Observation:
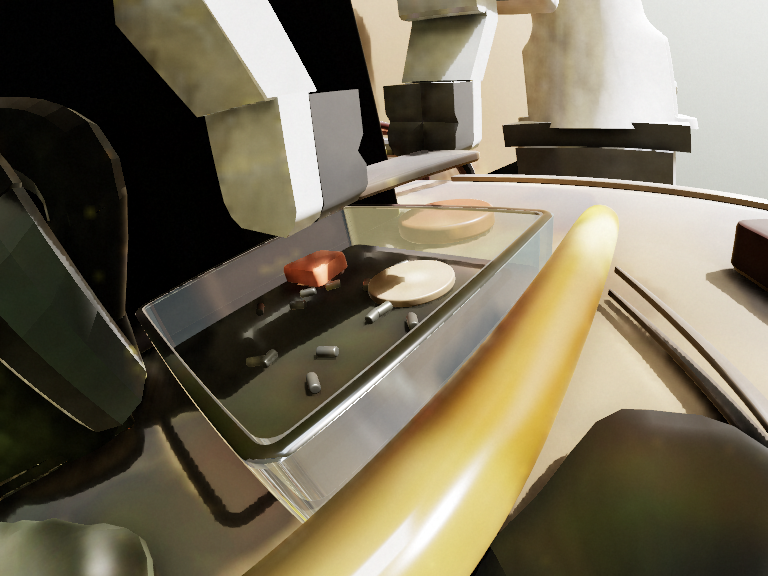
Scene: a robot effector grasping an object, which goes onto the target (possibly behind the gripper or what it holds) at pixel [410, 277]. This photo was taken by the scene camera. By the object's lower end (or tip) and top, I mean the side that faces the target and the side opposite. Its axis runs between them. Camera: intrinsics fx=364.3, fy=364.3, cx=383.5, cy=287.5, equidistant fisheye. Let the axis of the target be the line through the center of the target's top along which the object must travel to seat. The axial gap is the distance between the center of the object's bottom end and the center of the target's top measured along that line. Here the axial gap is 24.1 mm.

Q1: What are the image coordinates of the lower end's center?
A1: (400, 175)
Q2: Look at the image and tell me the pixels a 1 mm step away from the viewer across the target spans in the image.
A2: 1.9
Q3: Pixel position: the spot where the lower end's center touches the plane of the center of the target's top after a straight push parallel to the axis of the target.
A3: (422, 288)
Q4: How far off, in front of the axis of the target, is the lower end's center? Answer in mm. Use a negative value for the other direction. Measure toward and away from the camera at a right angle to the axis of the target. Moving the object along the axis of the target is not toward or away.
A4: 6
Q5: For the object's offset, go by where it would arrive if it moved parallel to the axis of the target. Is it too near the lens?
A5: Yes
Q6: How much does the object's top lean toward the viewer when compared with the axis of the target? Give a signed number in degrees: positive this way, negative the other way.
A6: 2.5
